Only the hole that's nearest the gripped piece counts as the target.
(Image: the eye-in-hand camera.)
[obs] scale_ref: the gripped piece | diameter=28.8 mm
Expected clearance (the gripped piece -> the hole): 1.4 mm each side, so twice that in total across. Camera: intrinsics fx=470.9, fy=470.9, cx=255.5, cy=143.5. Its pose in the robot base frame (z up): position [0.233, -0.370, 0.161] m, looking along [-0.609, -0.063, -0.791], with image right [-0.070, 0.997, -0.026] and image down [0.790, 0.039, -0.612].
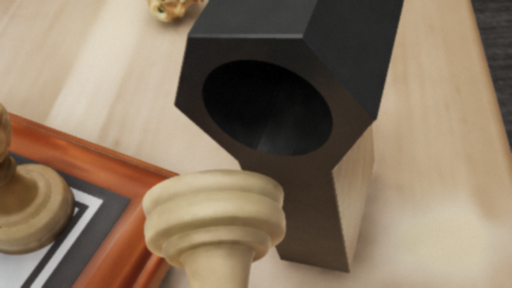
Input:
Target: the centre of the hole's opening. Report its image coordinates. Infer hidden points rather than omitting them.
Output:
(265, 112)
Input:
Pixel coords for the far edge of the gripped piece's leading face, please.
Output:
(203, 224)
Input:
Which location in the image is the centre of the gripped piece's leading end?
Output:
(214, 199)
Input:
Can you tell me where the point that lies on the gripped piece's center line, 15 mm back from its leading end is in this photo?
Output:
(218, 271)
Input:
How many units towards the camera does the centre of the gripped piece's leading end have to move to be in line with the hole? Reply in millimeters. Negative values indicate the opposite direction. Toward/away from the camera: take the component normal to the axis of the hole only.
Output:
2.9
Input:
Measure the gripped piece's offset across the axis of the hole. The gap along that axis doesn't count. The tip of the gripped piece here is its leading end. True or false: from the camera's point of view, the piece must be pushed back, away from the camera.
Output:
False
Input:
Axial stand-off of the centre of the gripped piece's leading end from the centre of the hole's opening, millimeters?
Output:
24.2 mm
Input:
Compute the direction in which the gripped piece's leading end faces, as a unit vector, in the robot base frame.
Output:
[-0.98, -0.17, 0.14]
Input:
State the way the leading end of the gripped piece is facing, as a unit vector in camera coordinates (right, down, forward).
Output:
[-0.11, -0.86, 0.49]
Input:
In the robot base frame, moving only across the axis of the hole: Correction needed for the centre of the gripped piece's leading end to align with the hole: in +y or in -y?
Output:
+y
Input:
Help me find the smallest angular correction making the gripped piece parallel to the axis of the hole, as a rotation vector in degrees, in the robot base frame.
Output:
[-2, -8, -24]
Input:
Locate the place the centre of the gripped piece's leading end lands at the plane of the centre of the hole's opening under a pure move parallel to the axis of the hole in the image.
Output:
(251, 115)
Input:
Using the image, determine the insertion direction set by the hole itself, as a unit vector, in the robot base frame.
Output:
[-0.97, 0.25, 0.00]
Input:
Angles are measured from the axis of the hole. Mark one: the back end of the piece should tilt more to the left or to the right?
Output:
left
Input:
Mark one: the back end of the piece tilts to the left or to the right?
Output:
right
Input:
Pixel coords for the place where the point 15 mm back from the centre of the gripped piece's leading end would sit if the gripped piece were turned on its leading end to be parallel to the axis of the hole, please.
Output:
(185, 264)
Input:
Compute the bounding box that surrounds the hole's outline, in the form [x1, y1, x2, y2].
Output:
[202, 59, 332, 156]
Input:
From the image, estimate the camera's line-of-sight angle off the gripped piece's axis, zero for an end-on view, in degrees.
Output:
67 degrees
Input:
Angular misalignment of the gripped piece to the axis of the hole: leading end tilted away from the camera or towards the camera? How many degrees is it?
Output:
Towards, 1 degree
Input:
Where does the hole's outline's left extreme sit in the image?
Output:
(202, 85)
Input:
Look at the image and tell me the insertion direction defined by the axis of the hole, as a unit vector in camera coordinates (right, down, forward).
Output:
[0.31, -0.76, 0.57]
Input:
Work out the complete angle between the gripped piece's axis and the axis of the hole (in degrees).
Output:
25 degrees
